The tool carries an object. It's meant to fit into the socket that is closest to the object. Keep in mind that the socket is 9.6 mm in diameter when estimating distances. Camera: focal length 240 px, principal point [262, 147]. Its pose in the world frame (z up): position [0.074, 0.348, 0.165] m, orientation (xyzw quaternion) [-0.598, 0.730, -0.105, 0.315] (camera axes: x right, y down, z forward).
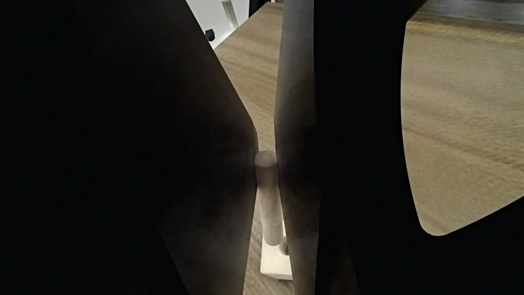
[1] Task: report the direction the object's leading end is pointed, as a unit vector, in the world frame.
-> [-0.28, 0.26, -0.92]
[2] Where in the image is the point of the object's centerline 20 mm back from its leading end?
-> [270, 209]
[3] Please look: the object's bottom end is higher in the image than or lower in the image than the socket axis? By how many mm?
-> lower, 1.9 mm
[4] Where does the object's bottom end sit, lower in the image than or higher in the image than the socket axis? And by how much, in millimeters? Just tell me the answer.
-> lower, 1.9 mm
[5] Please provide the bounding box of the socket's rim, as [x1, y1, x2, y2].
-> [278, 235, 296, 255]
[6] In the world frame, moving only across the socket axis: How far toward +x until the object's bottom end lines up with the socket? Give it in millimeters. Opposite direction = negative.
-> 1.9
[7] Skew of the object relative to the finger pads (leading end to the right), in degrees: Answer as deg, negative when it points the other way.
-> 0
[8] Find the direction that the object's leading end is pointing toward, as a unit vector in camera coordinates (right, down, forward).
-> [0.08, 0.78, 0.61]
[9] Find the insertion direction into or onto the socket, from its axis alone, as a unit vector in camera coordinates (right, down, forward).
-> [0.33, 0.53, 0.78]
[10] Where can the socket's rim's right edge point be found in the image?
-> [296, 244]
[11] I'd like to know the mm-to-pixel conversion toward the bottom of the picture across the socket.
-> 1.9
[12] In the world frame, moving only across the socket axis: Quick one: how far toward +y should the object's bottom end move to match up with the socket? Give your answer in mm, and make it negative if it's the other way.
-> 0.2
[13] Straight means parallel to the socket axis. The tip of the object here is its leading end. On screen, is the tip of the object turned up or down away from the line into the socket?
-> down
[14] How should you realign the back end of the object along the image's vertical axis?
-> Tilt it down
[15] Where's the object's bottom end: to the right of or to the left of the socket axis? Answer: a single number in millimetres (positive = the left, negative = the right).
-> -0.4
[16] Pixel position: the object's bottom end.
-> [273, 237]
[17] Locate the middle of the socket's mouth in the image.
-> [287, 245]
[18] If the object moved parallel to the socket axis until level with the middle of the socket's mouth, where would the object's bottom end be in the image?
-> [288, 249]
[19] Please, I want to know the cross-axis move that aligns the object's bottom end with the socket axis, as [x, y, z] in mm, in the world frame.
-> [1.9, 0.2, 0.0]
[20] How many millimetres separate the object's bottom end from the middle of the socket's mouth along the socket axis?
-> 26.8 mm
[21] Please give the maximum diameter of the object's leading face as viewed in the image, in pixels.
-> 19 px
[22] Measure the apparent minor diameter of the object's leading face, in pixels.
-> 18 px
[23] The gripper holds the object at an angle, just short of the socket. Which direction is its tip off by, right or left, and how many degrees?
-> Left, 14 degrees
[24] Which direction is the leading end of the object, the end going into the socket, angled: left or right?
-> left
